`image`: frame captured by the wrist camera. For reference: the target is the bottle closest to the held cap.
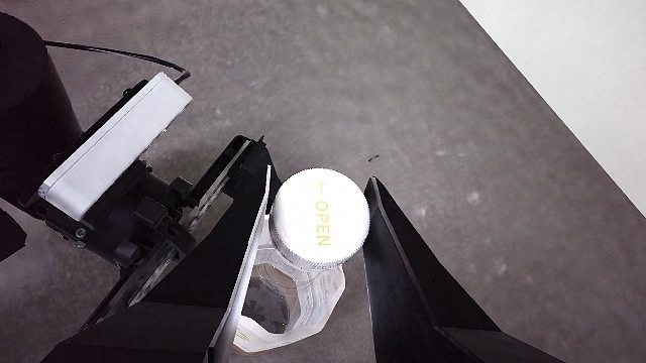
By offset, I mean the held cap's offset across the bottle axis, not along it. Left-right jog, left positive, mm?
-1 mm

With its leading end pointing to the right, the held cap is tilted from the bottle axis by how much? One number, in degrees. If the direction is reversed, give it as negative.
+2
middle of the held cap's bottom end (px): (314, 227)
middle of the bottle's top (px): (299, 249)
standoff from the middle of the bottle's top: 29 mm
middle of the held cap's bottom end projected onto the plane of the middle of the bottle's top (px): (297, 251)
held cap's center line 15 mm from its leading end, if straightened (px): (325, 211)
